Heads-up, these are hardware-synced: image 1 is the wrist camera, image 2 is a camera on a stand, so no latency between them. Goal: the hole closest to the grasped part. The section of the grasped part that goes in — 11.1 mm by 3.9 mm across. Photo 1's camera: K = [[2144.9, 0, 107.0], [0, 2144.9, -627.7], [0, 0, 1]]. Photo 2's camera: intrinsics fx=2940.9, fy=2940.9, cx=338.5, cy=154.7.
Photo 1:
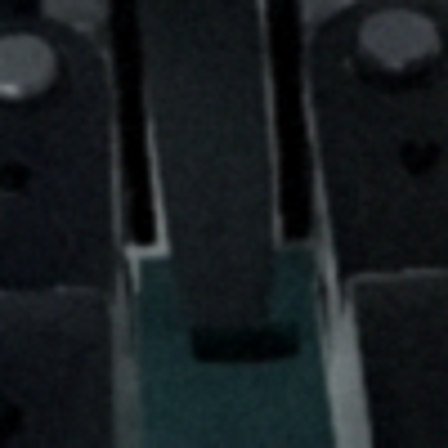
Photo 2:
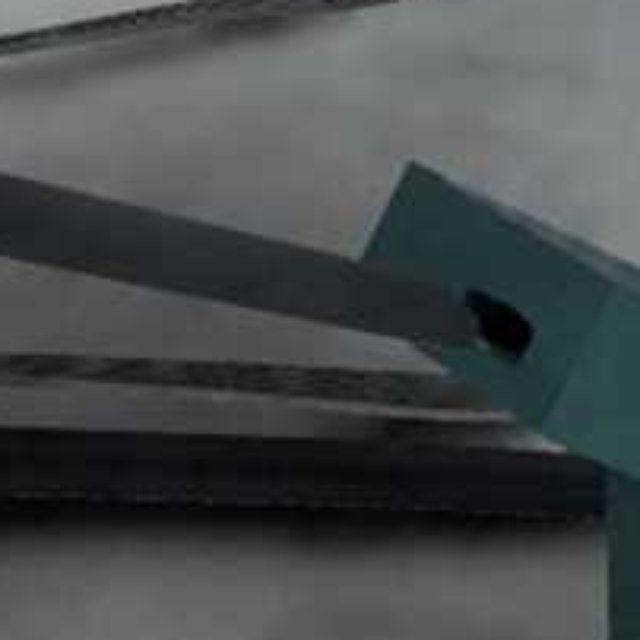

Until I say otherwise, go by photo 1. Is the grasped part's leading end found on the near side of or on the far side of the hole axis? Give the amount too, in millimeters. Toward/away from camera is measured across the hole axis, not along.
0.4 mm to the far side
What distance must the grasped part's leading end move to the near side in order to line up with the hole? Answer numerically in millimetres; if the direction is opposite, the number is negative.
0.4
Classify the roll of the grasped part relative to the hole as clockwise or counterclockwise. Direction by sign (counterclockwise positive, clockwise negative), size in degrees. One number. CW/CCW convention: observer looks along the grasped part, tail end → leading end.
-5
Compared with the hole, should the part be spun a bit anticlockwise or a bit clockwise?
anticlockwise
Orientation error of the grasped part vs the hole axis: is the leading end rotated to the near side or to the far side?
near side
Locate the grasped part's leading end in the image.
(225,317)
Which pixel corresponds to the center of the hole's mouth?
(244,342)
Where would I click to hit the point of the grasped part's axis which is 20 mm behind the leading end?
(218,203)
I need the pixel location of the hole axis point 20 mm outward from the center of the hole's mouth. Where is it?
(239,259)
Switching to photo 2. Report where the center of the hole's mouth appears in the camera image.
(493,324)
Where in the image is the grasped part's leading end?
(457,315)
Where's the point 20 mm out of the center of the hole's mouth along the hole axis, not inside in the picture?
(323,249)
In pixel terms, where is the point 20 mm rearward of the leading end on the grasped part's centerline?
(268,271)
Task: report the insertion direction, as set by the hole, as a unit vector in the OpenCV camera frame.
[0.76, 0.35, 0.55]
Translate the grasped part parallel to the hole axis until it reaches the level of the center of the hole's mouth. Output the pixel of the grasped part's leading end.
(502,335)
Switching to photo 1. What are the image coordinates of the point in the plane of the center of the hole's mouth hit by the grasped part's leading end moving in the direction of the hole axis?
(226,339)
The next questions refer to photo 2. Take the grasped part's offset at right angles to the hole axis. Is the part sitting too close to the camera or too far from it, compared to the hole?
Too close
